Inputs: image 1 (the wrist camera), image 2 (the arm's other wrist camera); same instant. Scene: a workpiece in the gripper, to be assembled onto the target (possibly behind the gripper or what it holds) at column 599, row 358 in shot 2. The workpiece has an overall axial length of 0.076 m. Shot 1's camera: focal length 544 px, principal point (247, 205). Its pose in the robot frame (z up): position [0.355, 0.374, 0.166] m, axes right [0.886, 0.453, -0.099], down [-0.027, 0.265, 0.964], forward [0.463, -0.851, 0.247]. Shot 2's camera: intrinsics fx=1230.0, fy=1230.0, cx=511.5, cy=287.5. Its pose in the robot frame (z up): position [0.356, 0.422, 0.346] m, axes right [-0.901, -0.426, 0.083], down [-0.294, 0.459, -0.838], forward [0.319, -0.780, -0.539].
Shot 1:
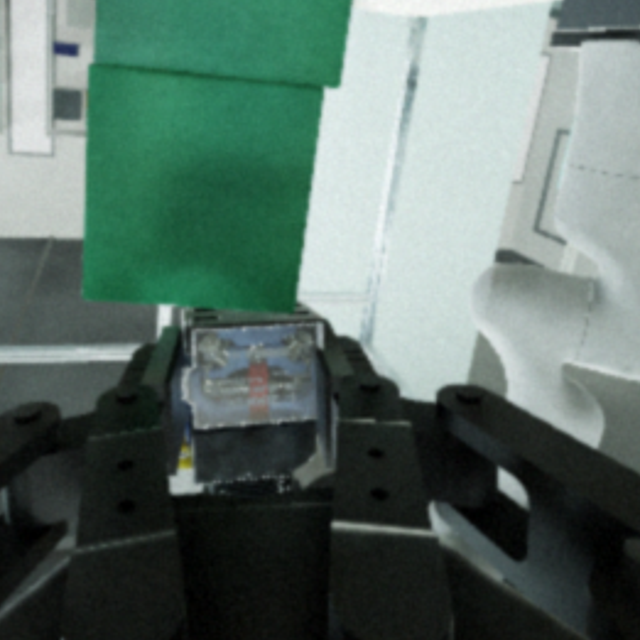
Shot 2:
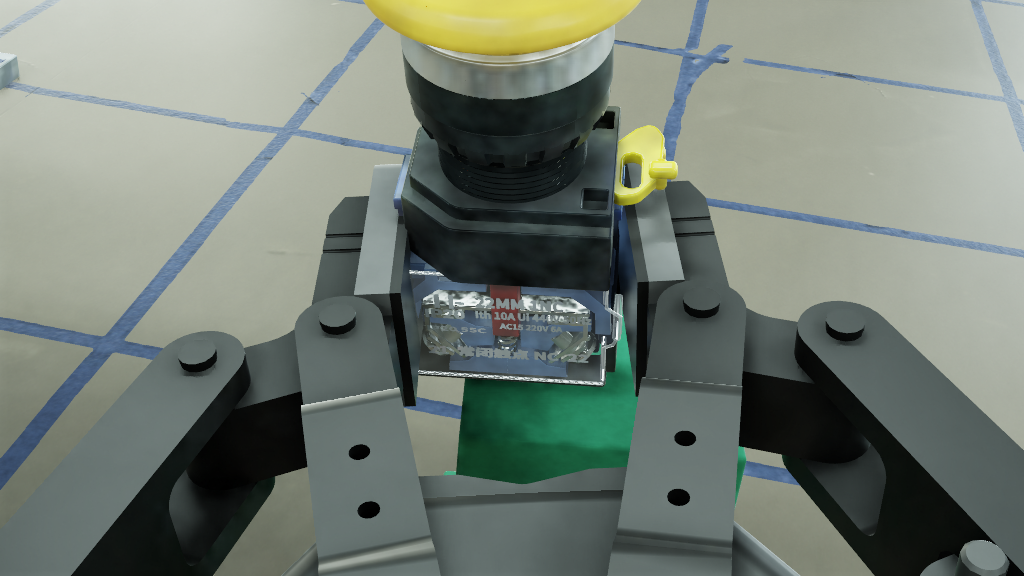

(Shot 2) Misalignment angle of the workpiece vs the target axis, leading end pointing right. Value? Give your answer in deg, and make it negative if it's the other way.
5
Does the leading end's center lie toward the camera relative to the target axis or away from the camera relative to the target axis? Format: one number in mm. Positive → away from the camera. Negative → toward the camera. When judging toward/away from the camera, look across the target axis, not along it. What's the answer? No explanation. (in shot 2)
-5.7
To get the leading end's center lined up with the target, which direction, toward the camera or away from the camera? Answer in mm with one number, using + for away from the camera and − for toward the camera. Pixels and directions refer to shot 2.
5.7
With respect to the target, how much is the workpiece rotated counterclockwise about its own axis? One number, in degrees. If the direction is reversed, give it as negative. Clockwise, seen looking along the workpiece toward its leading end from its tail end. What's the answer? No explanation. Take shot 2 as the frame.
-4
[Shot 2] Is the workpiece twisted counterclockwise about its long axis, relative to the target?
no
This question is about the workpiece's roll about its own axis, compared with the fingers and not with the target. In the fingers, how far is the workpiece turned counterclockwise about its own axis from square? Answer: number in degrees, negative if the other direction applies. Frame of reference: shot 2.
-7
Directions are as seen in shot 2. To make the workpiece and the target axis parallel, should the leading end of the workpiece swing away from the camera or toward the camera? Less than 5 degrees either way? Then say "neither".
toward
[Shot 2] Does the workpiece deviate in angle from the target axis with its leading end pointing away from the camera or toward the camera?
away
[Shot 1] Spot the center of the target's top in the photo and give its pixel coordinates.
(193, 268)
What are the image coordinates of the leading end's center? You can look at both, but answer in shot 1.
(250, 311)
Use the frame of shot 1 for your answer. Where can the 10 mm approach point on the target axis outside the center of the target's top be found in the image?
(191, 302)
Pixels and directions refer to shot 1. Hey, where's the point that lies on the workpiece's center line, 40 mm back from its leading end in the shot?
(253, 463)
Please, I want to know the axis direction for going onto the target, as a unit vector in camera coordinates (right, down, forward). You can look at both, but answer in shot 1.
[0.10, -0.96, -0.25]
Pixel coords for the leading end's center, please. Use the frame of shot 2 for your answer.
(516, 323)
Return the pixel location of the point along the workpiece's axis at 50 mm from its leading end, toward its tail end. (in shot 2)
(505, 88)
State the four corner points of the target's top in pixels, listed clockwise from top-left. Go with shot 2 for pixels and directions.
(474, 274), (716, 295), (749, 460), (457, 436)
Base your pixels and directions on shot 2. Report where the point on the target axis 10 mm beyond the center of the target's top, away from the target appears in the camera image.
(606, 312)
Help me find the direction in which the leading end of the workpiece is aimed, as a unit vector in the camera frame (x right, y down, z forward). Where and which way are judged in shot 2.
[0.03, 0.69, 0.73]
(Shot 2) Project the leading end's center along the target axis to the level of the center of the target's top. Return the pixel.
(511, 366)
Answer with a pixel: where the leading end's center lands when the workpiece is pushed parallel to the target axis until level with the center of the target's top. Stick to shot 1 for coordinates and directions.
(253, 278)
